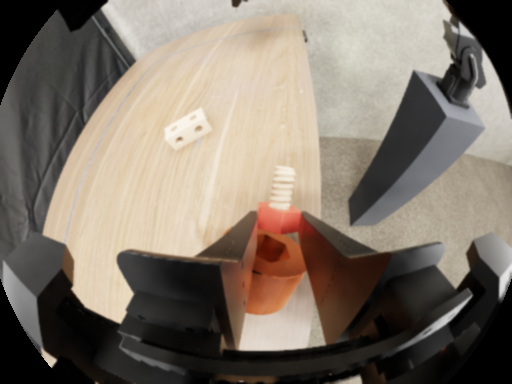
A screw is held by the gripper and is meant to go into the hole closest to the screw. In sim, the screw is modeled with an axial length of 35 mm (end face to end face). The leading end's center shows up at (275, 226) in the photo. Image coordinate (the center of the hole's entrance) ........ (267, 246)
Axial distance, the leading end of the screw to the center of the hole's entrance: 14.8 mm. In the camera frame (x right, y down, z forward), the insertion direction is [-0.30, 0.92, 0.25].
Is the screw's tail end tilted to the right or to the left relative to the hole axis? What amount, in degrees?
Left, 10 degrees
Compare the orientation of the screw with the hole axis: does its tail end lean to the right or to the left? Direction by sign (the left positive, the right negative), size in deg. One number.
10
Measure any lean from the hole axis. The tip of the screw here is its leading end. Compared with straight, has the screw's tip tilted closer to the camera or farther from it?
Closer to the camera.
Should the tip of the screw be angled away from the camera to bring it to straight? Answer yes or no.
yes
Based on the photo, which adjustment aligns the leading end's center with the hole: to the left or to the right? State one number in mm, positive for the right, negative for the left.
-0.2
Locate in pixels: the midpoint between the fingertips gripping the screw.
(274, 219)
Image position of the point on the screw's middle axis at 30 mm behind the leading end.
(284, 176)
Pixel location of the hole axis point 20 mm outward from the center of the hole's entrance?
(278, 218)
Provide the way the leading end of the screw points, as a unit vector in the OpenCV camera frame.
[-0.14, 0.98, 0.16]
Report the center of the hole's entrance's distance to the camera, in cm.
11.7 cm
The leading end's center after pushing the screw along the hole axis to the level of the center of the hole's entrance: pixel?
(267, 246)
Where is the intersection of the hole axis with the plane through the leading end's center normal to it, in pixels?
(275, 226)
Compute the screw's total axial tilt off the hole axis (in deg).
11 degrees
